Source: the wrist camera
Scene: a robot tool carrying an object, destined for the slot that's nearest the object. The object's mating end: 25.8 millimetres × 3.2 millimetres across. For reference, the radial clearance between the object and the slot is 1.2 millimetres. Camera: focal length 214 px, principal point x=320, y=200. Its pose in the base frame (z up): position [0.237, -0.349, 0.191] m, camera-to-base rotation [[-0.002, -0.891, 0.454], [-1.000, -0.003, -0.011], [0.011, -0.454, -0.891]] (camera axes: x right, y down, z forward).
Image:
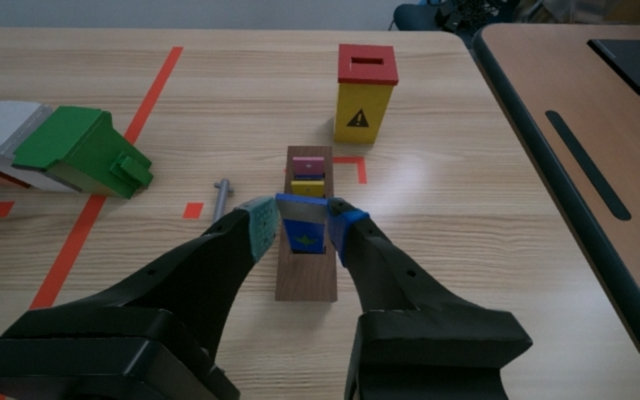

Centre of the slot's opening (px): x=307, y=250
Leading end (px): x=307, y=249
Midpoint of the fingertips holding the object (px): x=303, y=197
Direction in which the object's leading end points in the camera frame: [-0.01, 0.52, 0.85]
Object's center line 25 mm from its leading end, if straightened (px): x=305, y=240
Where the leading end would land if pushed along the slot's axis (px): x=307, y=250

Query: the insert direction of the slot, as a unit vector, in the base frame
[0.00, 0.00, -1.00]

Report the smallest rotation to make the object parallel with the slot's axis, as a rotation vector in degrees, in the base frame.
[0, -5, 0]

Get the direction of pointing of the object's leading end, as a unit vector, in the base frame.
[-0.08, 0.00, -1.00]

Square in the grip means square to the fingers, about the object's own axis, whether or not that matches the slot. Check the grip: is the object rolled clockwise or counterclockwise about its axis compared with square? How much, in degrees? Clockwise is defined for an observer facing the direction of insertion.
8° clockwise

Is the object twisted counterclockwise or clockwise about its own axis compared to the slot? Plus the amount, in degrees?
8° clockwise

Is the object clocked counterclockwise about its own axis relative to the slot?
No

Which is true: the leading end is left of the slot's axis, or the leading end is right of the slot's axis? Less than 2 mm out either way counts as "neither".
neither

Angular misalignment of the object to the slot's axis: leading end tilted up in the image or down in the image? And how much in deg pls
5° down

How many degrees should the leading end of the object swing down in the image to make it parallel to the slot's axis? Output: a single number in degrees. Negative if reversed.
-5
